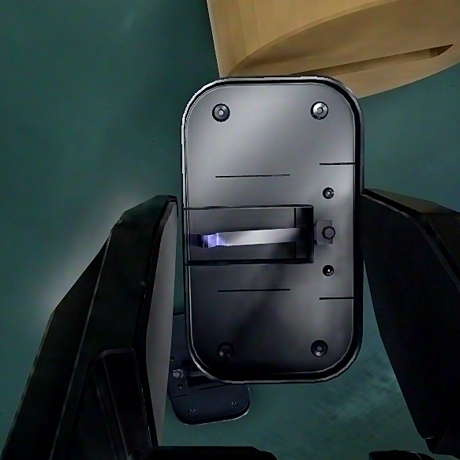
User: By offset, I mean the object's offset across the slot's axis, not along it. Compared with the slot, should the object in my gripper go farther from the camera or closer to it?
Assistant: It should go farther from the camera.
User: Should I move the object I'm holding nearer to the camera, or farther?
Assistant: I should move it farther.
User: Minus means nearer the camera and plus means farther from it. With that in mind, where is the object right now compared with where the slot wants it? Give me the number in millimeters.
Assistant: -21.1 mm
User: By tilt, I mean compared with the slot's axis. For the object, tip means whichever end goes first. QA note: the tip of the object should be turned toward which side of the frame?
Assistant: Left
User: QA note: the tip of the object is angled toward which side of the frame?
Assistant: Right
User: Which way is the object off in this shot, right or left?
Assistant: It's off to the left.
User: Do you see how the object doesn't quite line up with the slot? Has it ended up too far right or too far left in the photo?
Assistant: It's ended up too far left.
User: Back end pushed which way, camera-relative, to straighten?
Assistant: Toward the camera.
